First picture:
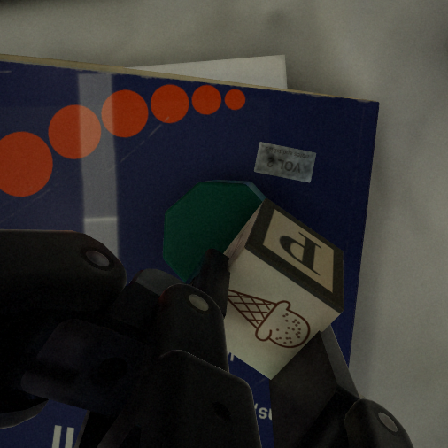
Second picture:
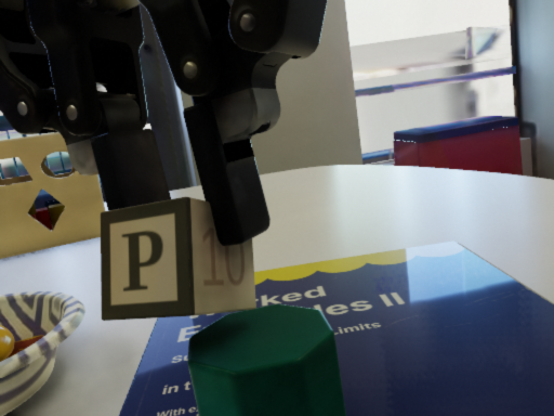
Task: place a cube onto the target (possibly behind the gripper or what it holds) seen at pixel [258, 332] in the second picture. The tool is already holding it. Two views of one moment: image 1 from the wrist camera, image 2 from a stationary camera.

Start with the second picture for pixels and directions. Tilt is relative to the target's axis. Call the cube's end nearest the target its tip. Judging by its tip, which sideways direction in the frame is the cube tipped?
Left
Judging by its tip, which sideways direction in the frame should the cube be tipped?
Right
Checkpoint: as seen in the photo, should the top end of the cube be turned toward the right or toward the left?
left
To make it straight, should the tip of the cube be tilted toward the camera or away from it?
The tip should be tilted 21° away from the camera.
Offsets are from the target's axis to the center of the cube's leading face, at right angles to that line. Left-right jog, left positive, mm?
-19.2 mm
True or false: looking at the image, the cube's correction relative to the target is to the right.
True
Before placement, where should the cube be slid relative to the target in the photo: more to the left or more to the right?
It should be slid more to the right.
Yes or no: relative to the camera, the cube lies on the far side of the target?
Yes
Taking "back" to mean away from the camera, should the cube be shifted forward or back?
forward
